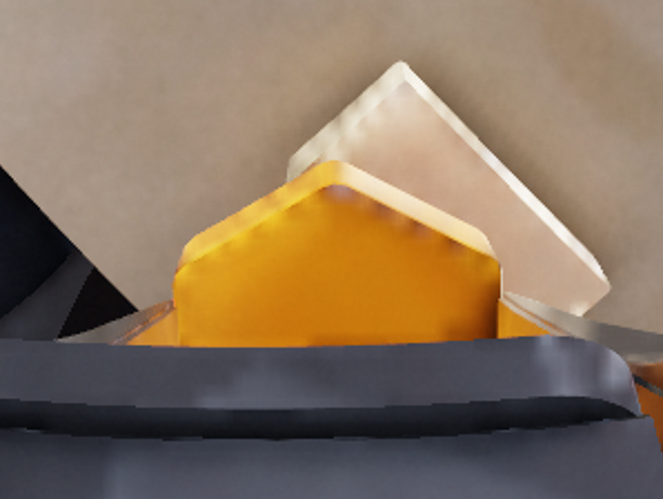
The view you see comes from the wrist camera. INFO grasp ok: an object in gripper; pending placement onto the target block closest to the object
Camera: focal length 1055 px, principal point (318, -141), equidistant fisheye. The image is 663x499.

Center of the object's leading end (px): (337, 320)
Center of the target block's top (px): (454, 243)
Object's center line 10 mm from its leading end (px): (338, 344)
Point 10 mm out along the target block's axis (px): (461, 265)
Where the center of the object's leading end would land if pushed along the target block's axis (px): (336, 263)
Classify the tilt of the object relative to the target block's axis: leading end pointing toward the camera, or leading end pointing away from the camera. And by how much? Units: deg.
Away, 5°
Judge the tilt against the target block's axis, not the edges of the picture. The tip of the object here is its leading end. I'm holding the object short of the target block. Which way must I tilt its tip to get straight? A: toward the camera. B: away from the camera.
A
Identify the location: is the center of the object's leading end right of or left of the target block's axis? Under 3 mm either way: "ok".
Left
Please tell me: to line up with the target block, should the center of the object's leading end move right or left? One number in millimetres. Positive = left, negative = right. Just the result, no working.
-21.4
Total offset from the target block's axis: 21.4 mm
